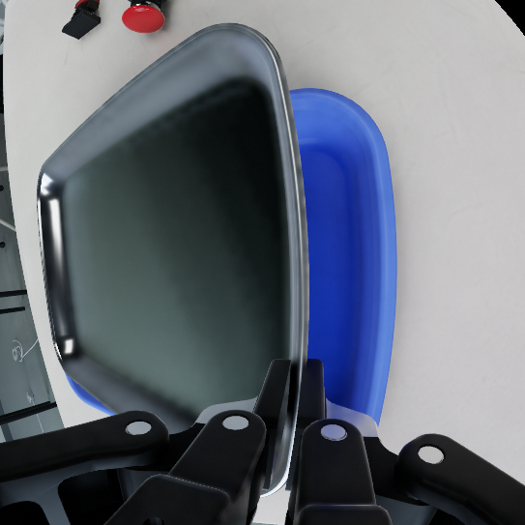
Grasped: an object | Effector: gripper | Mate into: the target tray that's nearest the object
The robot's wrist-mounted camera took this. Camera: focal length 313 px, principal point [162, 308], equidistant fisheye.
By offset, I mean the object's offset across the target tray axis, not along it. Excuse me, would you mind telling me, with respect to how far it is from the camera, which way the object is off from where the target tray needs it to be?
Too near the camera
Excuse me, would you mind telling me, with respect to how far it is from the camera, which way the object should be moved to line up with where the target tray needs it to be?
Farther from the camera
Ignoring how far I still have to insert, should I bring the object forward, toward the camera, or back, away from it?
I should bring it back.
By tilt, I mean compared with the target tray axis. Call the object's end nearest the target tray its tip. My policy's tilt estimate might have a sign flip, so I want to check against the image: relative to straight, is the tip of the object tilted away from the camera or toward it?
The tip is tilted toward the camera.
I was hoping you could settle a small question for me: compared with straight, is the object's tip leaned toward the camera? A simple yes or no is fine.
Yes
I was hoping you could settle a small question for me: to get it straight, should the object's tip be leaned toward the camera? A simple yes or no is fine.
No
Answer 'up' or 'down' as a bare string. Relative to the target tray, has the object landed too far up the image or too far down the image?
up
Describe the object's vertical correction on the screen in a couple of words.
Move it down
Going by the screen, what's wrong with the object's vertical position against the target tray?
It's high
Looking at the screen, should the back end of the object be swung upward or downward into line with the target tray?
upward
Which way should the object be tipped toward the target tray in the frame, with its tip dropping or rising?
dropping
